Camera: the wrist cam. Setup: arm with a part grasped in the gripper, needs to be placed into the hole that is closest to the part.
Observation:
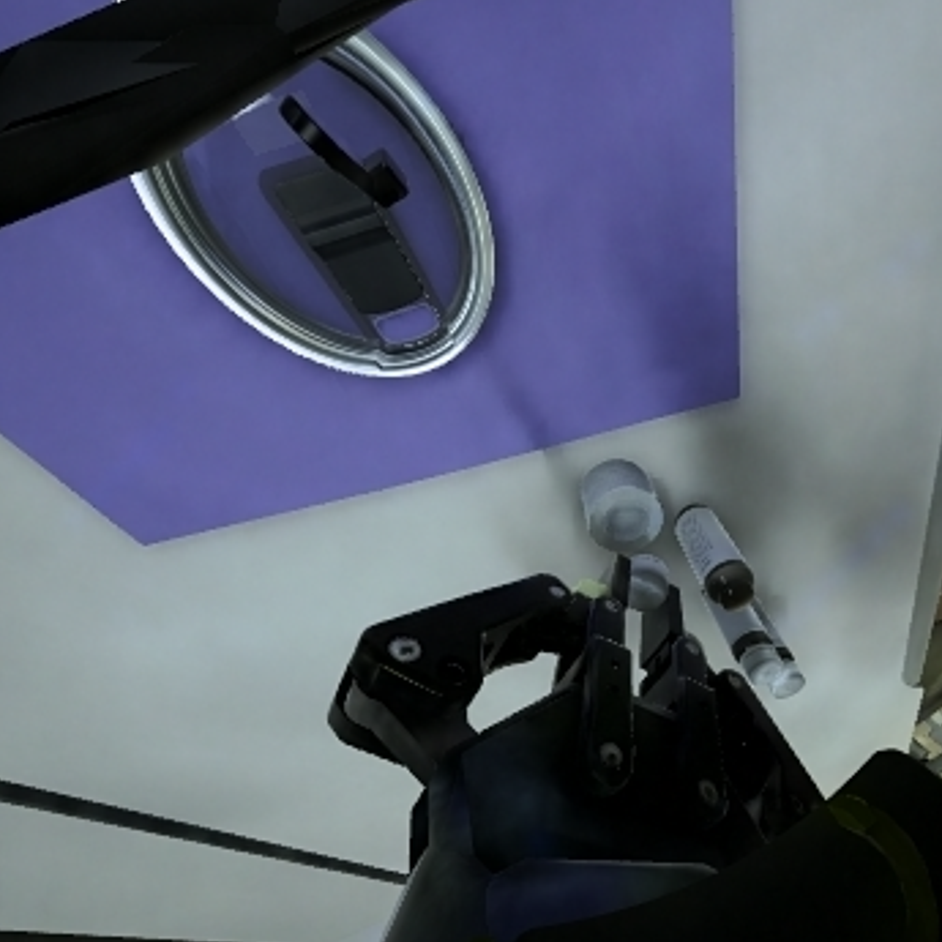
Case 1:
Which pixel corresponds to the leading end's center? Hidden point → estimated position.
(644, 575)
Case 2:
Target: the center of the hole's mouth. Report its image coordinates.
(627, 522)
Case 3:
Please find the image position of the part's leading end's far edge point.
(650, 594)
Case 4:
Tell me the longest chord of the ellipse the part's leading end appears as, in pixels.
49
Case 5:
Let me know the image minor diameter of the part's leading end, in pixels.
41
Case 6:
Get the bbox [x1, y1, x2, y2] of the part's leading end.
[620, 553, 668, 595]
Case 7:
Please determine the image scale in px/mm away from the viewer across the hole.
1.8
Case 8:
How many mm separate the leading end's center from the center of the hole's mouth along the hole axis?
28 mm
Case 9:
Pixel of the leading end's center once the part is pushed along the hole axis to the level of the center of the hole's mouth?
(631, 539)
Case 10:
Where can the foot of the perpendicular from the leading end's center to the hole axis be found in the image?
(639, 557)
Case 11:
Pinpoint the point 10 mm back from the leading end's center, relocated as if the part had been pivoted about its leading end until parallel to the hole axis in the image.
(650, 589)
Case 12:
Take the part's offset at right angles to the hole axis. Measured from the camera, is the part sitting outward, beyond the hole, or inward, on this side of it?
Outward
